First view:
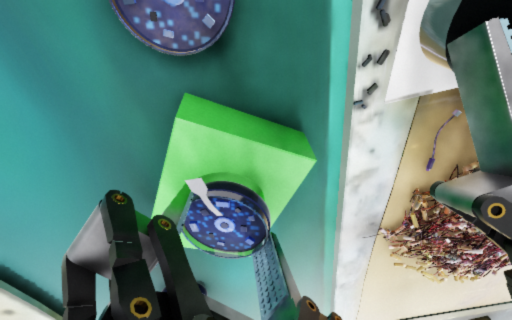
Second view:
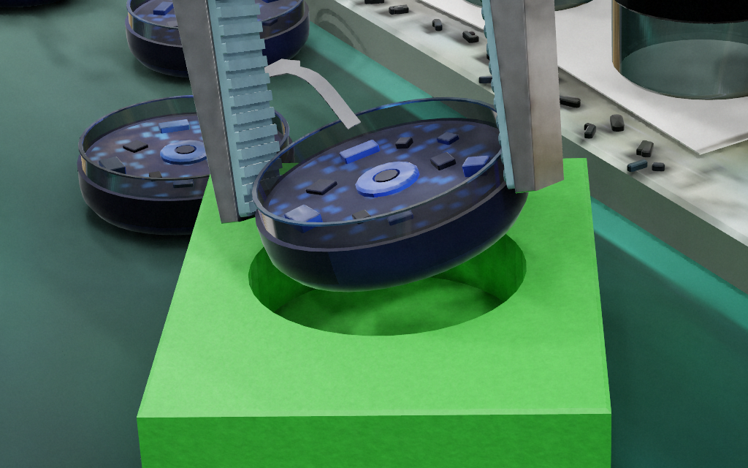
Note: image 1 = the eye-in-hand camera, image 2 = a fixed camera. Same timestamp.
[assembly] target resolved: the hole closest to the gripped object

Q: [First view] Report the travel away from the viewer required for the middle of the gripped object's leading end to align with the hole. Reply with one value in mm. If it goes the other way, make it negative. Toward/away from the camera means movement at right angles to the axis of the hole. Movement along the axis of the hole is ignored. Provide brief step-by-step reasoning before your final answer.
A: The first view: leading end at (229, 210), hole at (223, 204)
The second view: leading end at (402, 232), hole at (387, 267)
Let g be the gap along the axis, d the offset away from the first view's camera, and s the offset to the right in the first view
s ≈ 4.7 mm
In the first view it looks 4.5 mm out along the axis: 0.74 g + 0.67 d - 0.01 s = 4.5
In the second view it looks 8.4 mm out along the axis: 0.89 g - 0.44 d + 0.11 s = 8.4
Solving: g = 7.9 mm, d = -1.9 mm
=> 1.9
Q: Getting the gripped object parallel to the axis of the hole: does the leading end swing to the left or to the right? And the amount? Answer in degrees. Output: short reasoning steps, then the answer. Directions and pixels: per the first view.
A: Leading end at (229, 210)
30 mm back along its center line: (219, 242)
If it were straight, that would be at (229, 244)
The difference has a component of 9.5 px to the left
At about 1.5 px/mm, that's 9.5 / 1.5 = 6.3 mm
Its back end leans asin(6.3 / 30) = 12° that way, so its leading end points to the right
=> Left, 12 degrees
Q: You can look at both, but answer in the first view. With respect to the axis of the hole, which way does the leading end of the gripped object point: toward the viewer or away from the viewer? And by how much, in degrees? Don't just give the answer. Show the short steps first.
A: Leading end at (229, 210)
30 mm back along its center line: (219, 242)
If it were straight, that would be at (229, 244)
The difference has a component of 1.4 px toward the viewer
At about 0.87 px/mm, that's 1.4 / 0.87 = 1.6 mm
Its back end leans asin(1.6 / 30) = 3° that way, so its leading end points away from the viewer
=> Away, 3 degrees
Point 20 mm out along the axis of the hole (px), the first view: (222, 224)
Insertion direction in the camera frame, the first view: [-0.09, -0.61, 0.79]
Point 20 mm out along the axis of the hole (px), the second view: (383, 192)
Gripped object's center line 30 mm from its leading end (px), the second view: (370, 121)
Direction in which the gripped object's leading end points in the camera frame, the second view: [0.26, 0.87, 0.43]
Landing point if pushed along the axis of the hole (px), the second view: (404, 261)
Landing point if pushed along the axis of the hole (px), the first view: (229, 202)
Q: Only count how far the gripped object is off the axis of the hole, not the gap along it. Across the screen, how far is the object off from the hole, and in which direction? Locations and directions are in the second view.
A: 4.1 mm to the right
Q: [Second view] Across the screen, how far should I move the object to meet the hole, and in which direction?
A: 4.1 mm to the left
